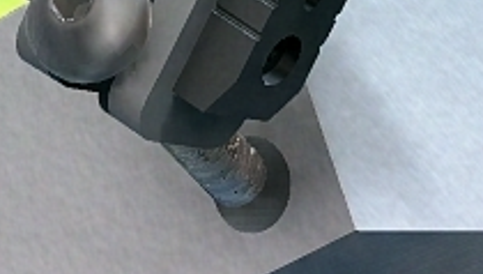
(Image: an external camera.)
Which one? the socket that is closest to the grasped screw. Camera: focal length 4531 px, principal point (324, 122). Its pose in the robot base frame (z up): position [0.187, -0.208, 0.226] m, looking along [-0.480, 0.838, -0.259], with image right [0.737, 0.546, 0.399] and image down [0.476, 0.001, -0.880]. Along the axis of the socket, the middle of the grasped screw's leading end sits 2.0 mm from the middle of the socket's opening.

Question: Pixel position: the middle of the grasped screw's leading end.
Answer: (238, 179)
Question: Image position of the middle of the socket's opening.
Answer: (251, 184)
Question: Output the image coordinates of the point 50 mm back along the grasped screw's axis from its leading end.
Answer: (87, 16)
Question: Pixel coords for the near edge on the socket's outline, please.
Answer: (291, 185)
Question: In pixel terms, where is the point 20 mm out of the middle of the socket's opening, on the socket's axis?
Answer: (152, 183)
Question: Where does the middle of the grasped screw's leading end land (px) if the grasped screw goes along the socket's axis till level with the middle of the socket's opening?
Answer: (248, 179)
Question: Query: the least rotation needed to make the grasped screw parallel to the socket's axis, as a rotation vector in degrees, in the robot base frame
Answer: [25, -1, -2]
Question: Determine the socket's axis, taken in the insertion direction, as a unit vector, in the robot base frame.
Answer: [0.04, 1.00, 0.00]
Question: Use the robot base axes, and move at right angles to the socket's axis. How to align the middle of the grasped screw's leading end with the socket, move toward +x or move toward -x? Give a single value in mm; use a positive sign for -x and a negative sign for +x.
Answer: -0.7
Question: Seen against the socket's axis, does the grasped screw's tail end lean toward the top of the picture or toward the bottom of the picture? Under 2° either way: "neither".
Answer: Up
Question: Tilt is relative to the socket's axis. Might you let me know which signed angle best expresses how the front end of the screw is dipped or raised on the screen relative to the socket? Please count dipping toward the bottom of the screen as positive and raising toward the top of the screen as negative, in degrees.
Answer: +21°
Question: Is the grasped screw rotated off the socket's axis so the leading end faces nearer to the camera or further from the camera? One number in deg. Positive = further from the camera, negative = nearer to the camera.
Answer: 14
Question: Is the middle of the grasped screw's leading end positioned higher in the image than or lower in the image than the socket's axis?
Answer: Higher
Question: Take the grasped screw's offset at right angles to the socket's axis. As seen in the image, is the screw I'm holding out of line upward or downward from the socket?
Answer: upward
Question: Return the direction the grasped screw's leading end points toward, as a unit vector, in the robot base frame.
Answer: [0.01, 0.90, -0.43]
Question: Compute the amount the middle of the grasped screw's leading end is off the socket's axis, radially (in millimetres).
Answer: 0.7 mm
